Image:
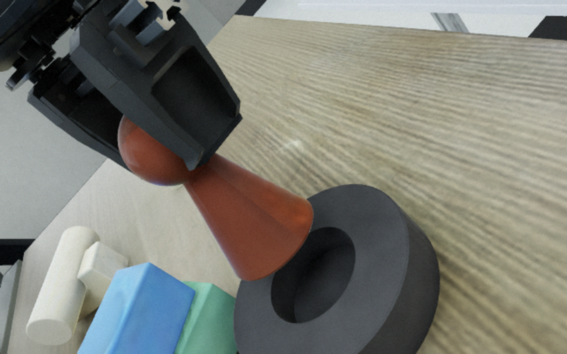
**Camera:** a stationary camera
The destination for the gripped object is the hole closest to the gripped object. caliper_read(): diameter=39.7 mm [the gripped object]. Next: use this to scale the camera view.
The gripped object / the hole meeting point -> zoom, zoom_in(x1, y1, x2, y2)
zoom_in(180, 94, 440, 354)
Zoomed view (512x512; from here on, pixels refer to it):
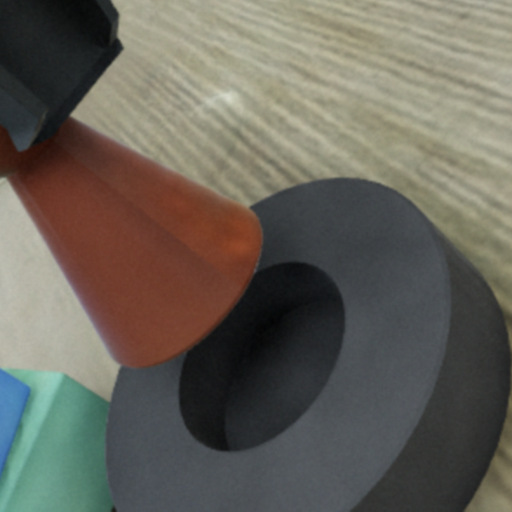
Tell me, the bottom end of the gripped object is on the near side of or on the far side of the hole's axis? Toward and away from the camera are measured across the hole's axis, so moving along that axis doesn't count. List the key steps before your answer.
Leading end at [185, 286], hole at [257, 351]
Gap along the axis ≈ 20.5 mm
Pushed straight in, it lands at [249, 336]
Its miss has a component of 15.2 px to the far side
Scale that way ≈ 3.12 px/mm
Offset = 15.2 / 3.12 = 4.9 mm
Final answer: Far side
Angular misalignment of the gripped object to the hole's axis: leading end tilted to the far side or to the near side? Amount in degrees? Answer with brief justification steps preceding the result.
Leading end at [185, 286]
30 mm back along its center line: [81, 188]
If it were straight, that would be at [77, 201]
The difference has a component of 6.1 px to the far side
At about 2.38 px/mm, that's 6.1 / 2.38 = 2.6 mm
Its rear end leans asin(2.6 / 30) = 5° that way, so its leading end points to the near side
Final answer: 5° to the near side
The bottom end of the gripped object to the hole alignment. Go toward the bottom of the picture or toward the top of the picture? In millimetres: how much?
1.5 mm down
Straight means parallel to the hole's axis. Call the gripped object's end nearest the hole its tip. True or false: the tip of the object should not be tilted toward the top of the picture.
False
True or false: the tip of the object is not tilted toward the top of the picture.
True
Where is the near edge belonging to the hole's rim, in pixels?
[316, 398]
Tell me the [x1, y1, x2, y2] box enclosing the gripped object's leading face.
[110, 208, 265, 371]
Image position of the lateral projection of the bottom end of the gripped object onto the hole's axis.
[192, 301]
